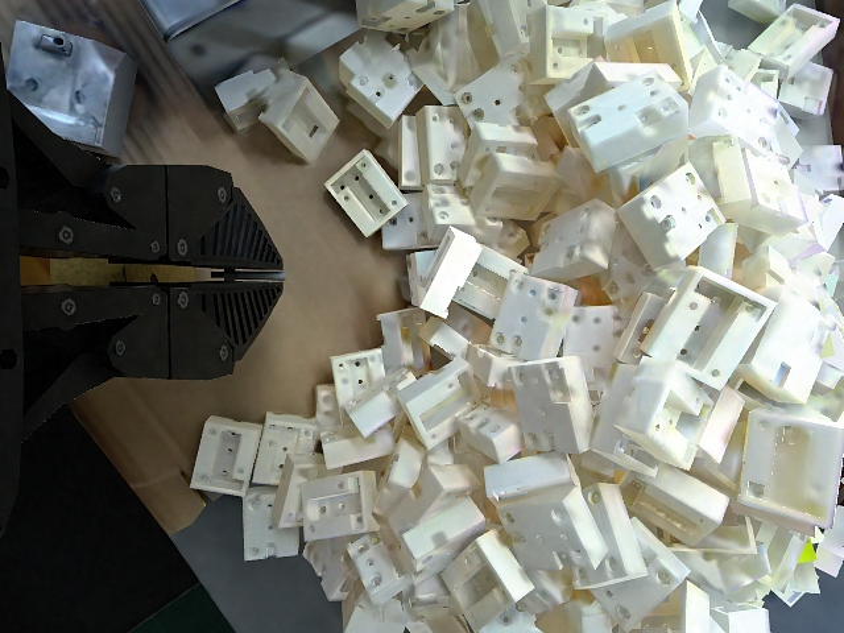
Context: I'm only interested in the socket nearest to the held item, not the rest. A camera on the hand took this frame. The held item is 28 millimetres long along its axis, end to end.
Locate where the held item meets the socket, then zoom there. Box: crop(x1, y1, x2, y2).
crop(110, 170, 300, 360)
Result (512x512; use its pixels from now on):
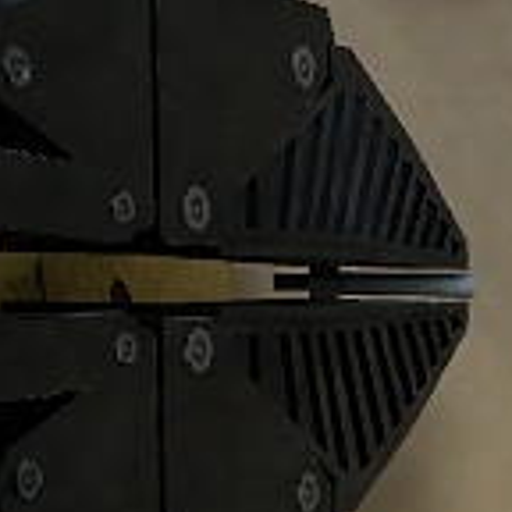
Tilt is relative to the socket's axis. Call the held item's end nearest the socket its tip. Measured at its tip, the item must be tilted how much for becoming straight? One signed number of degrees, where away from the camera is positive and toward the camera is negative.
+7.3°
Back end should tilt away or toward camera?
toward
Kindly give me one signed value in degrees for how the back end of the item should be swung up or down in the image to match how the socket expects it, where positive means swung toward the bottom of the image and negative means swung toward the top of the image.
-10.8°
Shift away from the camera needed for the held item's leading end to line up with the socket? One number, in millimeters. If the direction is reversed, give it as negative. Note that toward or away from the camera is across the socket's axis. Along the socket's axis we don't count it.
3.6
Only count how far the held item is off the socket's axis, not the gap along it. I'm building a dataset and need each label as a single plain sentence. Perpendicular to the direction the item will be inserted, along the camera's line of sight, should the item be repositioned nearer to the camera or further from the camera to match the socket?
It should be repositioned further from the camera.
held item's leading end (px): [273, 281]
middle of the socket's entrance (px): [123, 307]
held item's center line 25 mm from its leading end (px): [452, 286]
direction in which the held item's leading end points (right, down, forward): [-0.96, -0.01, -0.29]
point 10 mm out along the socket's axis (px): [195, 297]
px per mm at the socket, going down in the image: 7.0
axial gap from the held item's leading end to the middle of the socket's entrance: 22.0 mm
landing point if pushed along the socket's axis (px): [114, 305]
